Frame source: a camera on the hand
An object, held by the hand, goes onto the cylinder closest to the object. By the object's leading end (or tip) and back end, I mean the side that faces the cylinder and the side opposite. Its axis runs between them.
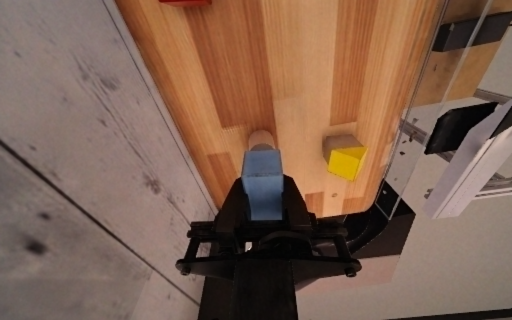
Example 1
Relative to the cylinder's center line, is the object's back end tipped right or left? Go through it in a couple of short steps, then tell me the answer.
Leading end at (264, 177)
20 mm back along its center line: (264, 195)
If it were straight, that would be at (266, 194)
The difference has a component of 1.9 px left
At about 1.27 px/mm, that's 1.9 / 1.27 = 1.5 mm
Its back end leans asin(1.5 / 20) = 4° that way, so its leading end points right
Answer: left

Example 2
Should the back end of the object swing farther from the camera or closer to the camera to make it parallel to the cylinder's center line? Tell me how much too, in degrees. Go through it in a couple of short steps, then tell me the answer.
Leading end at (264, 177)
20 mm back along its center line: (264, 195)
If it were straight, that would be at (266, 194)
The difference has a component of 0.5 px farther from the camera
At about 0.87 px/mm, that's 0.5 / 0.87 = 0.6 mm
Its back end leans asin(0.6 / 20) = 2° that way, so its leading end points closer to the camera
Answer: closer, 2°

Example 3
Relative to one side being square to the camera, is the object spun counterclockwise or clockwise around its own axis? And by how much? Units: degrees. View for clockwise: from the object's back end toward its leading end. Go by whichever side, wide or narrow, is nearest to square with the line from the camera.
counterclockwise, 4°
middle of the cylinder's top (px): (262, 154)
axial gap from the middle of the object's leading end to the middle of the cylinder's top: 34.7 mm
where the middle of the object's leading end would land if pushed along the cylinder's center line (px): (262, 154)
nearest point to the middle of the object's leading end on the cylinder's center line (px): (265, 177)
